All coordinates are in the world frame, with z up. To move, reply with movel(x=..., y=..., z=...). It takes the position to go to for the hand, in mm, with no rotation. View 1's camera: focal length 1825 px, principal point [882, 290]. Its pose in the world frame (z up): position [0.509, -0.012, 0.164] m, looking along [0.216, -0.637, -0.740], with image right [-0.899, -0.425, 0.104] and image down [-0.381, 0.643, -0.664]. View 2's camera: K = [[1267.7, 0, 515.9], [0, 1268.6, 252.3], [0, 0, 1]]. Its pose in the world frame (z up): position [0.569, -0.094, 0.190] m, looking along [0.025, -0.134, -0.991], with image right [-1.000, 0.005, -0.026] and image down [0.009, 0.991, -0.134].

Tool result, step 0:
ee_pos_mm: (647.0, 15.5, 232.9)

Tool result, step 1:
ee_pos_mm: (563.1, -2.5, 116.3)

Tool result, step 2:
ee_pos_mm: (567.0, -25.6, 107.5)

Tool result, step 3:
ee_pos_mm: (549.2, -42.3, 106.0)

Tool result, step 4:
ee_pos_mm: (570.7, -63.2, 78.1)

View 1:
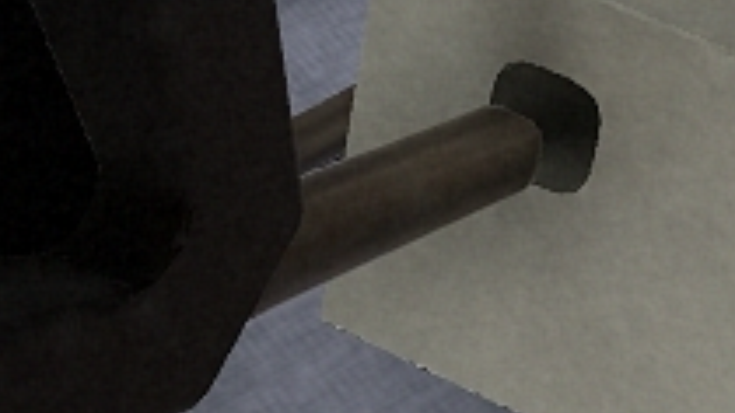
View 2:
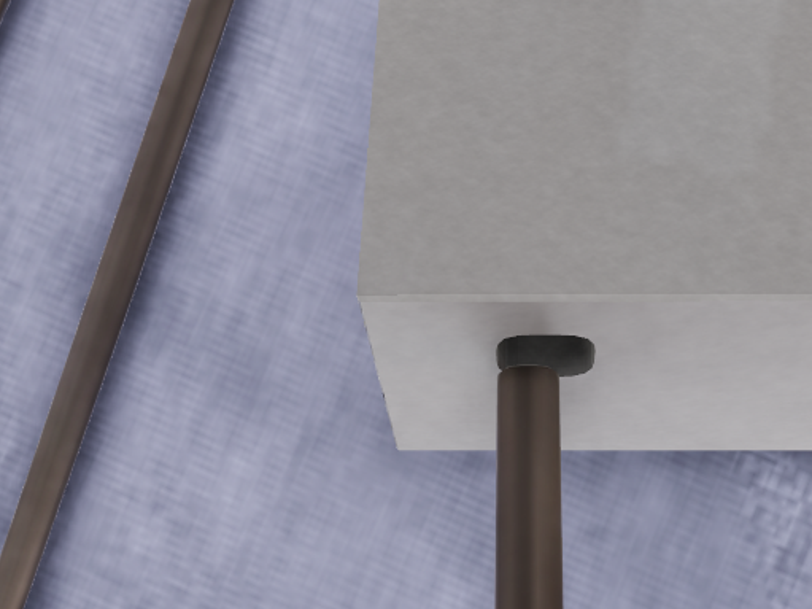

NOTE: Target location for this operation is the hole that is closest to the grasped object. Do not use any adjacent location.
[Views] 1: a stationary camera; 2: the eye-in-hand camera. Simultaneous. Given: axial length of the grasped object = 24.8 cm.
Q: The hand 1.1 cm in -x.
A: movel(x=559.7, y=-63.2, z=78.1)
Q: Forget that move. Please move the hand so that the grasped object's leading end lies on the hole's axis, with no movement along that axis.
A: movel(x=568.9, y=-63.9, z=79.8)
